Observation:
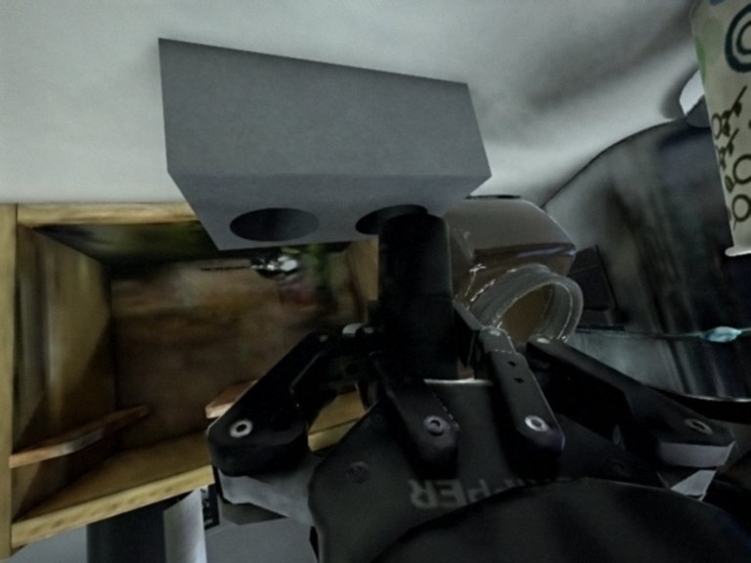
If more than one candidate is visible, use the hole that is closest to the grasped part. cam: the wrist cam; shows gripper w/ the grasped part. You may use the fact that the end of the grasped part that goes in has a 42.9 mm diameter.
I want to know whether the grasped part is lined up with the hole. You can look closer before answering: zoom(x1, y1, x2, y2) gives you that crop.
zoom(320, 150, 600, 430)
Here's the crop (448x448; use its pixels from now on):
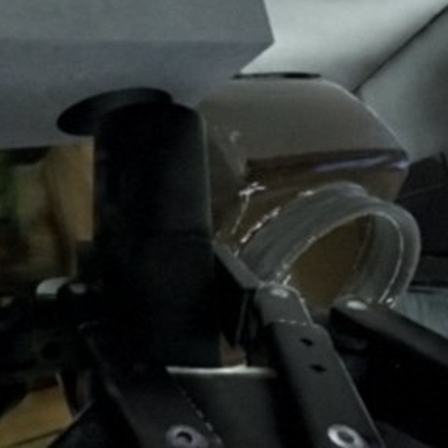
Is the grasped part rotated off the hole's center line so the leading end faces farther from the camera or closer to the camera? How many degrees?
farther, 8°
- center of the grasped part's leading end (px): x=148, y=128
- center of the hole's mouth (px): x=114, y=114
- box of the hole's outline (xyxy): [56, 87, 172, 136]
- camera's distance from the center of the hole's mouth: 18.0 cm
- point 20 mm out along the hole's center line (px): x=124, y=163
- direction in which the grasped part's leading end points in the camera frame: [0.01, -0.97, 0.26]
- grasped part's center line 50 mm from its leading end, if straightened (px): x=175, y=254
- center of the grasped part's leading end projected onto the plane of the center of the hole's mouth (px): x=144, y=108
